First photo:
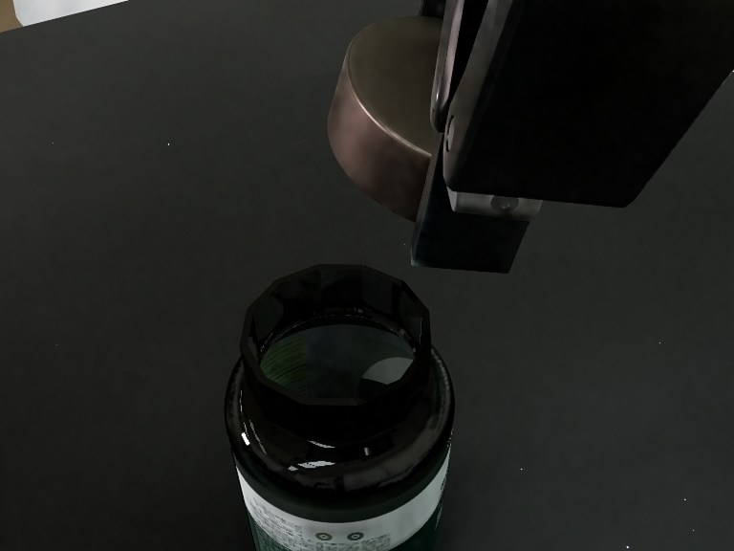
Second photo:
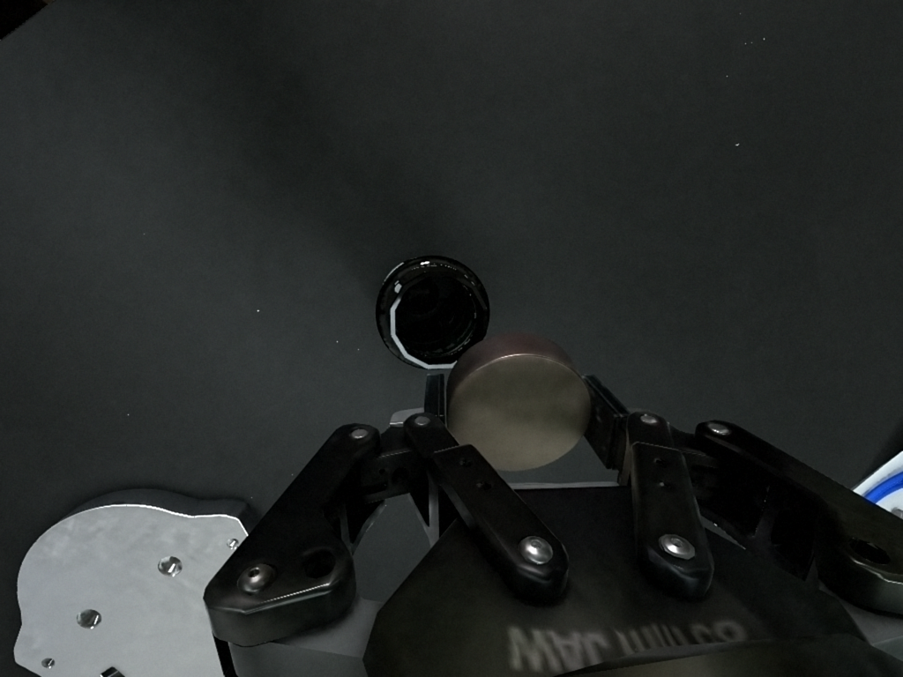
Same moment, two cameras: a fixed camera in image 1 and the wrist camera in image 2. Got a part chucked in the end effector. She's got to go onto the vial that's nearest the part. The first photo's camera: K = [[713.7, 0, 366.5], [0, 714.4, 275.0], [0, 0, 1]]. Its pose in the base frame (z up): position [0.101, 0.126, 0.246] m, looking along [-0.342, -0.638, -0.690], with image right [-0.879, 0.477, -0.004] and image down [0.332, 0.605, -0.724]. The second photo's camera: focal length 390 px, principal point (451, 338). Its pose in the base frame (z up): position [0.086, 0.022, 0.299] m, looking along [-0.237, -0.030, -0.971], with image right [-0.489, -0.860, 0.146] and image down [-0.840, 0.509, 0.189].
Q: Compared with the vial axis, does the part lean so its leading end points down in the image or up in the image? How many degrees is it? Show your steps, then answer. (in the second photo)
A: Leading end at (511, 390)
10 mm back along its center line: (515, 405)
If it were straight, that would be at (519, 398)
The difference has a component of 6.7 px down in the image
At about 2.43 px/mm, that's 6.7 / 2.43 = 2.8 mm
Its tail end leans asin(2.8 / 10) = 16° that way, so its leading end points up in the image
Answer: up, 16°
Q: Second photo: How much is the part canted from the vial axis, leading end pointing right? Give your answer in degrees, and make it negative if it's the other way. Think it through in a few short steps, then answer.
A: Leading end at (511, 390)
10 mm back along its center line: (515, 405)
If it were straight, that would be at (519, 398)
The difference has a component of 2.9 px left
At about 2.48 px/mm, that's 2.9 / 2.48 = 1.2 mm
Its tail end leans asin(1.2 / 10) = 7° that way, so its leading end points right
Answer: +7
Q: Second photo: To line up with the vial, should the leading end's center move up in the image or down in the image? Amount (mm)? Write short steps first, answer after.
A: Leading end at (511, 390), vial at (439, 321)
Gap along the axis ≈ 36.0 mm
Pushed straight on, it lands at (490, 367)
Its miss has a component of 47.9 px down in the image
Scale that way ≈ 1.98 px/mm
Offset = 47.9 / 1.98 = 24.2 mm
Answer: up, 24.2 mm
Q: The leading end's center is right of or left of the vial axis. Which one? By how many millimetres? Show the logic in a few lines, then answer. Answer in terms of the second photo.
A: Leading end at (511, 390), vial at (439, 321)
Gap along the axis ≈ 36.0 mm
Pushed straight on, it lands at (490, 367)
Its miss has a component of 51.0 px right
Scale that way ≈ 2.0 px/mm
Offset = 51.0 / 2.0 = 25.5 mm
Answer: right, 25.5 mm
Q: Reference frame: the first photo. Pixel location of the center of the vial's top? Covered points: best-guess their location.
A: (336, 327)
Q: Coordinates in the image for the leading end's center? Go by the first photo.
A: (437, 148)
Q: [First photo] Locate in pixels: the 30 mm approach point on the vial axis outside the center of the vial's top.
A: (331, 236)
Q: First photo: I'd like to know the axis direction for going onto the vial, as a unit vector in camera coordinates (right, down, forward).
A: [0.00, 0.72, 0.69]
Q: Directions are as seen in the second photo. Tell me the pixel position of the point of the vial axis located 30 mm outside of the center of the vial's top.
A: (448, 332)
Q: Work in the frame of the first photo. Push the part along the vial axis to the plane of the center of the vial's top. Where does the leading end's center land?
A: (428, 259)
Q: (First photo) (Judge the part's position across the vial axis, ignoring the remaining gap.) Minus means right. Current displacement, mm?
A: -23.9 mm
